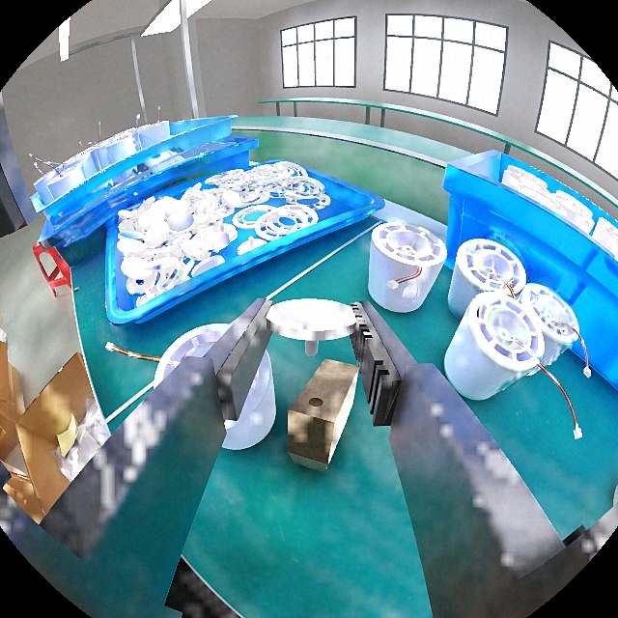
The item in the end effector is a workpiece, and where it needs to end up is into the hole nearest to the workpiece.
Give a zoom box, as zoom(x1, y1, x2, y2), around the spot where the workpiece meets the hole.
zoom(210, 260, 360, 410)
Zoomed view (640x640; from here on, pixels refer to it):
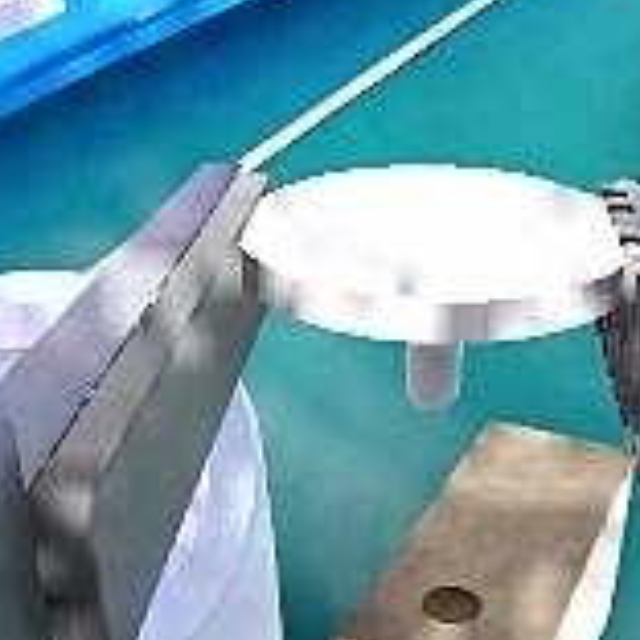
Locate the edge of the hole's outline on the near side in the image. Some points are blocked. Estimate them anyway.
(450, 623)
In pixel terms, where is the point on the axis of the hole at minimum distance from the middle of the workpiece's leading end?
(468, 402)
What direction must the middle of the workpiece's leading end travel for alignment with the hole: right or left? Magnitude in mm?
3 mm right
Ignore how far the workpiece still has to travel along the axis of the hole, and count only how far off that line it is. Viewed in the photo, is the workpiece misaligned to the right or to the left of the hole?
Left
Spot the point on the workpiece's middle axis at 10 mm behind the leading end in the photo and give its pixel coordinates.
(435, 294)
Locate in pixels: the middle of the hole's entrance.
(451, 604)
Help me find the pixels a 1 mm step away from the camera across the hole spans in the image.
6.4
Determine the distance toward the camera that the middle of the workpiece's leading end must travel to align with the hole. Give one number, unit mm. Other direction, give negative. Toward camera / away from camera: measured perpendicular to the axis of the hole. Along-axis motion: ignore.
0
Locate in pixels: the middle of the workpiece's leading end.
(432, 402)
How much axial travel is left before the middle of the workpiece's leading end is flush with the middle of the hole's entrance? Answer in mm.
22 mm
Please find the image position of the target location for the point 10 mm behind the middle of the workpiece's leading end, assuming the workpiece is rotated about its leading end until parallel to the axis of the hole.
(439, 295)
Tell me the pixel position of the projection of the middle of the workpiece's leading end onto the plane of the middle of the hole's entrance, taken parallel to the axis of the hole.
(418, 604)
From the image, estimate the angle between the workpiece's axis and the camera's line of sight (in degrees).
62
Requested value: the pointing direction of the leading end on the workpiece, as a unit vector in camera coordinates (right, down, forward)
[-0.02, 0.95, 0.30]
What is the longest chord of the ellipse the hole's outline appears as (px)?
61
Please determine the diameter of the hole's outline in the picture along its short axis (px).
37
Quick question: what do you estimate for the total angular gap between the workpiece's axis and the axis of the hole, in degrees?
2
